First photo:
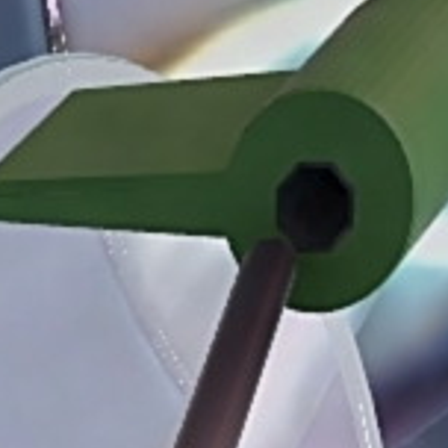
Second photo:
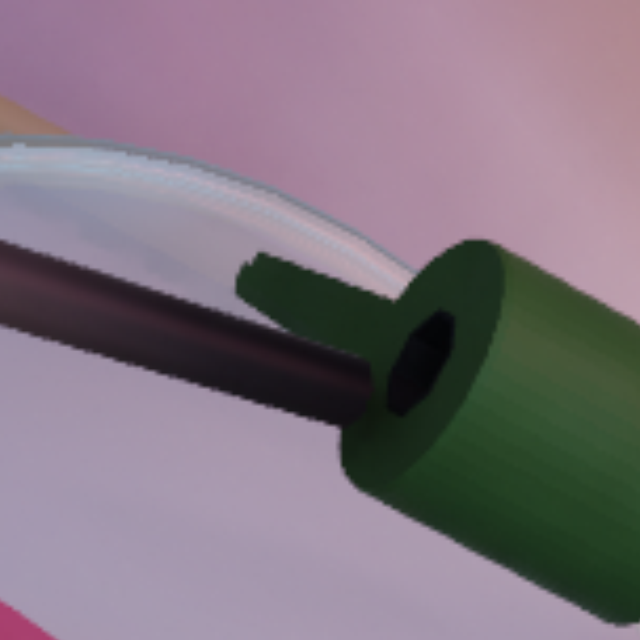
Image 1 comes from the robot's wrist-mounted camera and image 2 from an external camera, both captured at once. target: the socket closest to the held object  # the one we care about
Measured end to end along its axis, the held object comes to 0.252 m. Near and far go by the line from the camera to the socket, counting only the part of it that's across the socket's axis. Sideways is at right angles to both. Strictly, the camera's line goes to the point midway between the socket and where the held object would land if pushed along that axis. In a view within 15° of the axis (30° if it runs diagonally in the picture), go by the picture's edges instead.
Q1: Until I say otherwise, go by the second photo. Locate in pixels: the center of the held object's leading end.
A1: (349, 391)

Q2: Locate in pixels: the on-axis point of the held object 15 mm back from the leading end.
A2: (151, 329)

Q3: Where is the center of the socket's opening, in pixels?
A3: (420, 362)

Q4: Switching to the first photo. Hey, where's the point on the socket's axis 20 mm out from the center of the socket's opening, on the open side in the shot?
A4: (208, 332)

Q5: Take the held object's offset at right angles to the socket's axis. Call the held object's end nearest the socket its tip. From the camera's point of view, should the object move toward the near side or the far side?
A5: Toward the near side.

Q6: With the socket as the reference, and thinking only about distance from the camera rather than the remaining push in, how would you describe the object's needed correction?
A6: Closer to the camera

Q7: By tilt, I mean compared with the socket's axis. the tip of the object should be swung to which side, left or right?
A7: right

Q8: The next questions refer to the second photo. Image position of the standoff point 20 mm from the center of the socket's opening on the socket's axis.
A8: (149, 214)

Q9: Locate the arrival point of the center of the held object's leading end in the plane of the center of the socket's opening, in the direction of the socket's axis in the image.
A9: (374, 405)

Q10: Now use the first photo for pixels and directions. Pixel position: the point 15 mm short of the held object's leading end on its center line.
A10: (228, 383)

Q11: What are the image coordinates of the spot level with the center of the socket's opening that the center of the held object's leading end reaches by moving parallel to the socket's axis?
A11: (278, 253)

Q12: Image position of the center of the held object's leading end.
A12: (269, 264)

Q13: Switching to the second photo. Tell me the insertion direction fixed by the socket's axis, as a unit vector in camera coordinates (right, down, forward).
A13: [0.79, 0.46, 0.41]

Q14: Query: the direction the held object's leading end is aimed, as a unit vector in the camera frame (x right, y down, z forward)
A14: [0.76, 0.28, 0.58]

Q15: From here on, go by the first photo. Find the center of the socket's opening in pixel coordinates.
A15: (314, 208)

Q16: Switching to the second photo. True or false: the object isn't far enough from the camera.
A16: False

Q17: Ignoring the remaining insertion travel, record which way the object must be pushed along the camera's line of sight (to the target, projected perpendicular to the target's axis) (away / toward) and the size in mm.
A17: Toward, 3.1 mm

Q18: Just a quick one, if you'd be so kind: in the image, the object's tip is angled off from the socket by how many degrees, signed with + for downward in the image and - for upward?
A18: -9°

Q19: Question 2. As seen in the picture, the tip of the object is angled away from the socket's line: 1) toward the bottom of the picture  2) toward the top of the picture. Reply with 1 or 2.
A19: 2
